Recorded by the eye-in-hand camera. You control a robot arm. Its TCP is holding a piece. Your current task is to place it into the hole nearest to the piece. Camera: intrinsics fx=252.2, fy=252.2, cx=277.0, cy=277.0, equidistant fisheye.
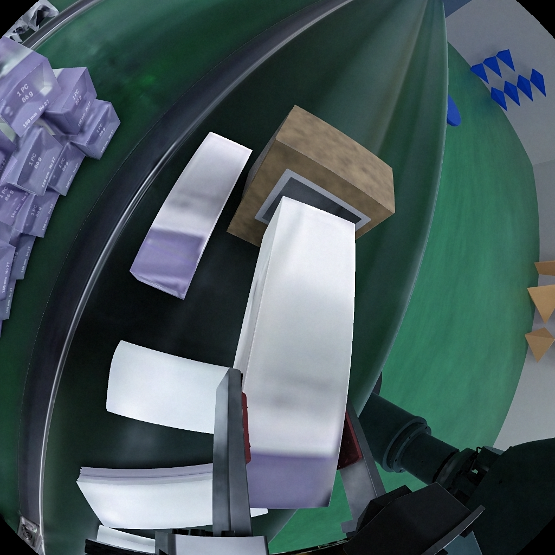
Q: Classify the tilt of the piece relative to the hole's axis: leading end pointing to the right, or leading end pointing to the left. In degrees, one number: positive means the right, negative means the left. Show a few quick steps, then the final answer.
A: Leading end at (306, 229)
50 mm back along its center line: (297, 297)
If it were straight, that would be at (288, 295)
The difference has a component of 8.8 px to the right
At about 1.74 px/mm, that's 8.8 / 1.74 = 5.1 mm
Its rear end leans asin(5.1 / 50) = 6° that way, so its leading end points to the left
Final answer: -6

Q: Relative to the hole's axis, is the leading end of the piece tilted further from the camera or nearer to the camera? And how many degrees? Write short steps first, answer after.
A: Leading end at (306, 229)
50 mm back along its center line: (297, 297)
If it were straight, that would be at (288, 295)
The difference has a component of 0.7 px nearer to the camera
At about 0.68 px/mm, that's 0.7 / 0.68 = 1.0 mm
Its rear end leans asin(1.0 / 50) = 1° that way, so its leading end points further from the camera
Final answer: further, 1°

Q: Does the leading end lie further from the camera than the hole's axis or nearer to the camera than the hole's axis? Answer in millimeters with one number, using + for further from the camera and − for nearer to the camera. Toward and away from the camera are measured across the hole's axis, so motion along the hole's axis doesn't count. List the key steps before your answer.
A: Leading end at (306, 229), hole at (309, 217)
Gap along the axis ≈ 9.3 mm
Pushed straight in, it lands at (309, 219)
Its miss has a component of 2.0 px further from the camera
Scale that way ≈ 0.94 px/mm
Offset = 2.0 / 0.94 = 2.1 mm
Final answer: 2.1

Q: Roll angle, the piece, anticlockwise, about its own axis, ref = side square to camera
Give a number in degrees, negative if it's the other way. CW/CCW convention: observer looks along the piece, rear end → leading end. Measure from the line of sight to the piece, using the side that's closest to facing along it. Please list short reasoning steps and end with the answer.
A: Across its leading end, its midline runs from (272, 217) to (338, 241)
Square to the camera, that would run from (270, 225) to (342, 234)
So it's rolled about 19° clockwise
Final answer: -19

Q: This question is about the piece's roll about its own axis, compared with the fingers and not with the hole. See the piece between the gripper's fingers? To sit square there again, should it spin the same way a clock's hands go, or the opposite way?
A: It should spin the same way as a clock's hands, by 10°.

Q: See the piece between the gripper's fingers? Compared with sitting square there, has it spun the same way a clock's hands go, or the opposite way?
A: It has spun the opposite way to a clock's hands, by 10°.

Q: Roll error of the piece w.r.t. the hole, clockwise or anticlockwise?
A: anticlockwise

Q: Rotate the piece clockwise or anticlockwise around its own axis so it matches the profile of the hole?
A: clockwise

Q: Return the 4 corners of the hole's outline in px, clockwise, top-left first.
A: (290, 176), (362, 219), (322, 249), (261, 217)

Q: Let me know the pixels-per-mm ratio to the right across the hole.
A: 1.5

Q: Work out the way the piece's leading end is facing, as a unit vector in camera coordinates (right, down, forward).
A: [0.16, -0.87, 0.47]

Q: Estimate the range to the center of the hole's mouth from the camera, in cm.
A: 17.6 cm
